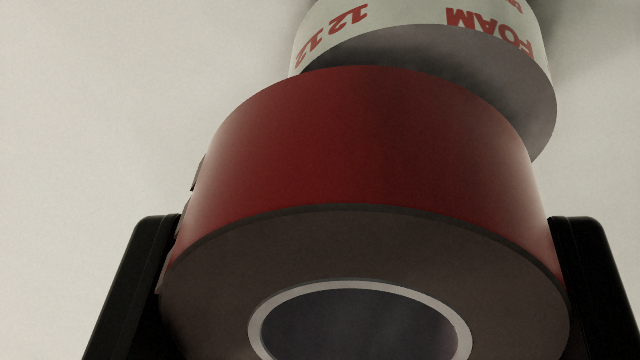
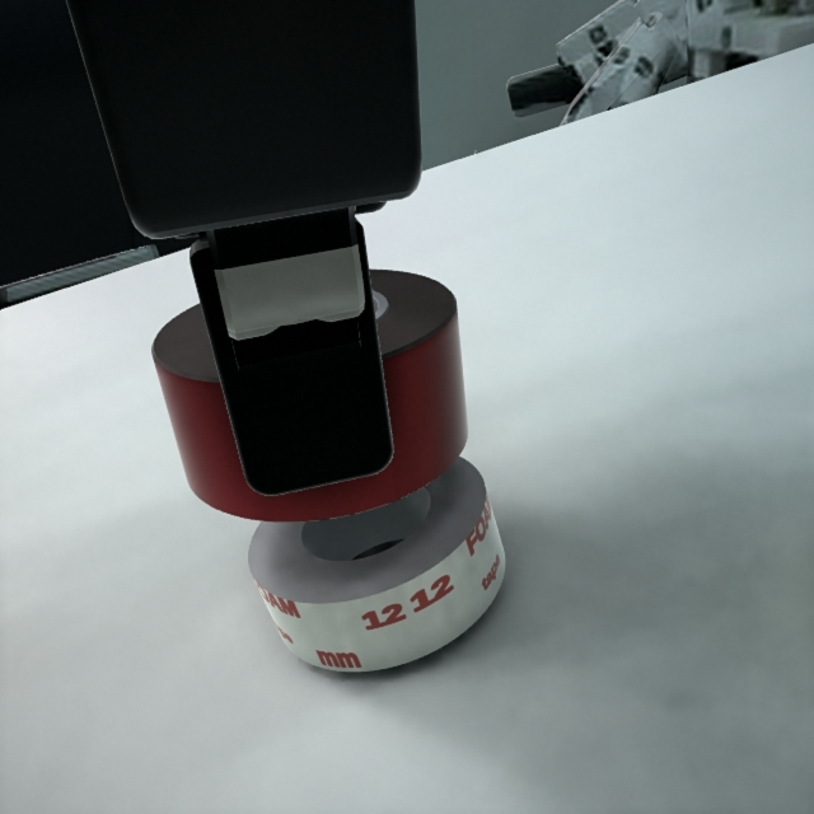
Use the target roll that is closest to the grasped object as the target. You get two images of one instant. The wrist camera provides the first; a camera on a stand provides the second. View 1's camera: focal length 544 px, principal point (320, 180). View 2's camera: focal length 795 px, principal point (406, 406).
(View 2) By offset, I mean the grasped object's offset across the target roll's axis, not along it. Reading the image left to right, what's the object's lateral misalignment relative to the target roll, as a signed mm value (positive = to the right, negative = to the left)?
-1.5 mm

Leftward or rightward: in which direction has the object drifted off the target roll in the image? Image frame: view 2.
Leftward

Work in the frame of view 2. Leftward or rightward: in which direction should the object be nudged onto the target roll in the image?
Rightward

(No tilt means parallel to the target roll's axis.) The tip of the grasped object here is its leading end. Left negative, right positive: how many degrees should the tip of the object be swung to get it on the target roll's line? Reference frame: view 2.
9°

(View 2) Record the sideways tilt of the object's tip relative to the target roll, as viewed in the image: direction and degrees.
Left, 9°

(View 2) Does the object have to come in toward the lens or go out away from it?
in
